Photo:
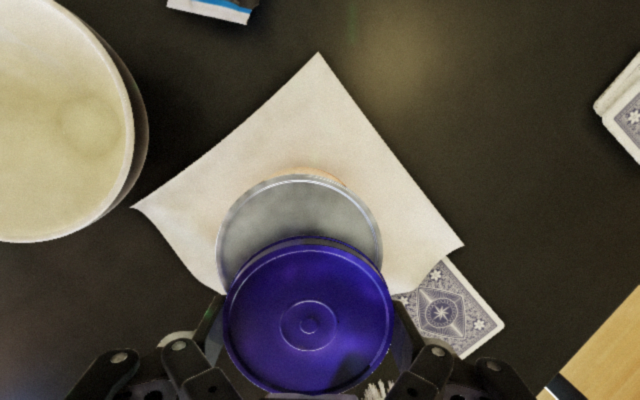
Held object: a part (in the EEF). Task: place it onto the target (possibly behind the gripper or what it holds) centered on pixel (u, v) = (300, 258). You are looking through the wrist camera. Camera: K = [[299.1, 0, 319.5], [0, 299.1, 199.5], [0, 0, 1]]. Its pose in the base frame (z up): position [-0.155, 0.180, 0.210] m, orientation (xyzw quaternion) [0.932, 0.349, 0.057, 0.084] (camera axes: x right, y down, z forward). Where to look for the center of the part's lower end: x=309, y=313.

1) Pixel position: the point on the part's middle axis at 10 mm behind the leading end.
x=309, y=324
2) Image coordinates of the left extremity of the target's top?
x=213, y=258
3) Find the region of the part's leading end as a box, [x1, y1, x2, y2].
[225, 234, 390, 383]
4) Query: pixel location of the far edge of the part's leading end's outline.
x=308, y=383
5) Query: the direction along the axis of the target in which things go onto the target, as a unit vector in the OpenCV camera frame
[-0.05, -0.20, 0.98]
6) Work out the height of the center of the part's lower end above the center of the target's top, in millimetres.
1
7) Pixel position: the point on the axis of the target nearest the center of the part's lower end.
x=300, y=258
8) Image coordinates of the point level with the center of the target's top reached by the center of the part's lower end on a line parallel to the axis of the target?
x=309, y=312
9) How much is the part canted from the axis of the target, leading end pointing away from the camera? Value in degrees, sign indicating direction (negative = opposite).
0
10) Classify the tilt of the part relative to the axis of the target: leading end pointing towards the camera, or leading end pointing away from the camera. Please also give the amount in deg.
0 degrees
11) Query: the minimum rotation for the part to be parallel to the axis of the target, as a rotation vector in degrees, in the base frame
[0, 0, 0]
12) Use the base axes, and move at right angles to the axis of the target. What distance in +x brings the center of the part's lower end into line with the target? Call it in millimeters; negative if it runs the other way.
-24
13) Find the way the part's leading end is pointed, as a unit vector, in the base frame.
[0.00, 0.01, -1.00]
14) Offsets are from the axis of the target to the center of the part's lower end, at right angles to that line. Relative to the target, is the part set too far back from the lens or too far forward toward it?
Too far back from the lens, 31 mm.
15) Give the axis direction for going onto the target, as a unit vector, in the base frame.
[0.00, 0.00, -1.00]
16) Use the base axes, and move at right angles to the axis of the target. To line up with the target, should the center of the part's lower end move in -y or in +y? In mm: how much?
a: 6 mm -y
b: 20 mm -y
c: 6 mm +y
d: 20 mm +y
d
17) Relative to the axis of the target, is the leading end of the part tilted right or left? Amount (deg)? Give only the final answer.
0 degrees
